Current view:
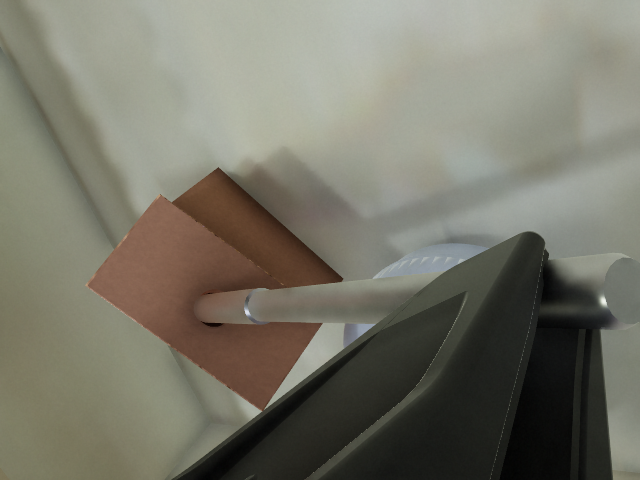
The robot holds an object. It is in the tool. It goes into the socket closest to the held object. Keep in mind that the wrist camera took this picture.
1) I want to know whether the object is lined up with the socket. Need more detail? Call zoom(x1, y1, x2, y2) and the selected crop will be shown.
zoom(150, 260, 250, 360)
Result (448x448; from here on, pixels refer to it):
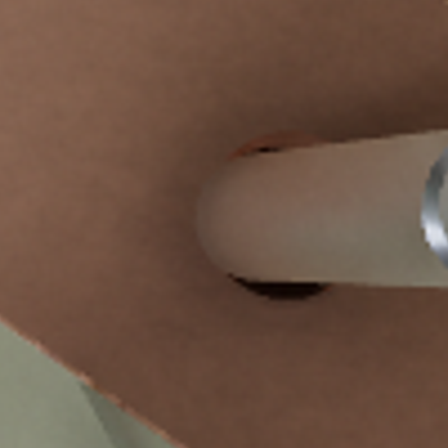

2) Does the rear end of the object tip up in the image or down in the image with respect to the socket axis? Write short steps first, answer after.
Leading end at [257, 217]
30 mm back along its center line: [389, 211]
If it were straight, that would be at [286, 184]
The difference has a component of 24.9 px down in the image
At about 17.93 px/mm, that's 24.9 / 17.93 = 1.4 mm
Its rear end leans asin(1.4 / 30) = 3° that way, so its leading end points up in the image
Answer: Down

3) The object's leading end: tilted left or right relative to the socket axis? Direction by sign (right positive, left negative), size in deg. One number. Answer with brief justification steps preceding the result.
Leading end at [257, 217]
30 mm back along its center line: [389, 211]
If it were straight, that would be at [286, 184]
The difference has a component of 104.7 px right
At about 18.01 px/mm, that's 104.7 / 18.01 = 5.8 mm
Its rear end leans asin(5.8 / 30) = 11° that way, so its leading end points left
Answer: -11
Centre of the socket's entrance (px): [289, 215]
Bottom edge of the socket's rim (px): [287, 300]
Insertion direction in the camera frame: [-0.22, 0.16, 0.96]
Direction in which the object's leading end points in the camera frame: [-0.40, 0.10, 0.91]

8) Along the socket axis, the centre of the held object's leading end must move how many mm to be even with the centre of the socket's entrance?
Can't tell exactly from nearly end-on: about 0 to 11 mm. A look from the side would settle it.
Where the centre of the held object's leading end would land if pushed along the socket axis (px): [256, 218]
